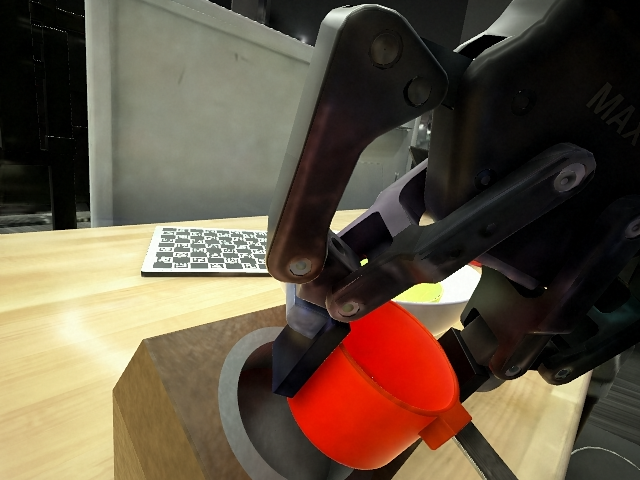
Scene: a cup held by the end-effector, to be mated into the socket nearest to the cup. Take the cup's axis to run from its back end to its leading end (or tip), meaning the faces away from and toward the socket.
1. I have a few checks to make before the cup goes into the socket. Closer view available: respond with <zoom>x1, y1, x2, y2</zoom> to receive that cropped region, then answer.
<zoom>170, 150, 500, 480</zoom>
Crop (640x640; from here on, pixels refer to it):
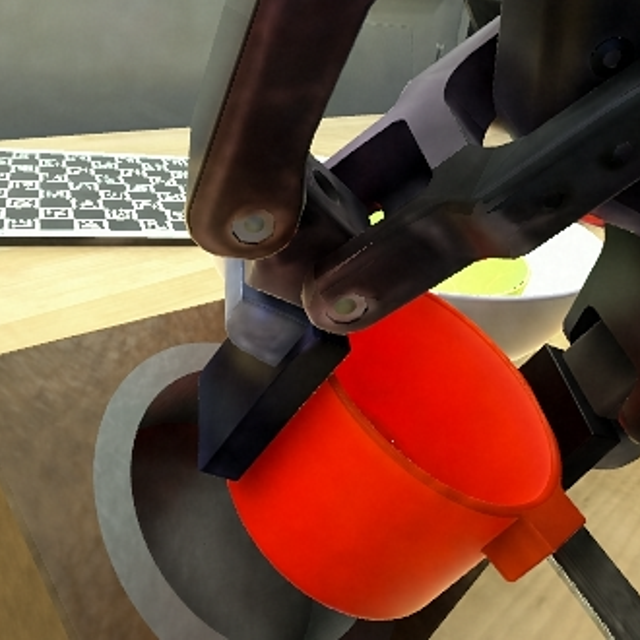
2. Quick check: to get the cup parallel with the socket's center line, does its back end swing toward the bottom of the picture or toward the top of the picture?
down
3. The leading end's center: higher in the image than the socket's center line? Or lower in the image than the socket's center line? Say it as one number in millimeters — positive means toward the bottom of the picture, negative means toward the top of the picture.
8.0
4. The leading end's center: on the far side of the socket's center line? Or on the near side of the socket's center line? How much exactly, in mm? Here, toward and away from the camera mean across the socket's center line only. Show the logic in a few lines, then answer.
Leading end at (331, 489), socket at (261, 492)
Gap along the axis ≈ 3.6 mm
Pushed straight in, it lands at (321, 498)
Its miss has a component of 44.8 px to the far side
Scale that way ≈ 3.73 px/mm
Offset = 44.8 / 3.73 = 12.0 mm
So: 12.0 mm to the far side
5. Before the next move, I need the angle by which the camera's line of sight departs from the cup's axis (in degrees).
49
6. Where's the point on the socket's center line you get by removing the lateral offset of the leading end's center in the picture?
(272, 482)
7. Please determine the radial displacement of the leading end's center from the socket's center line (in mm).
14.4
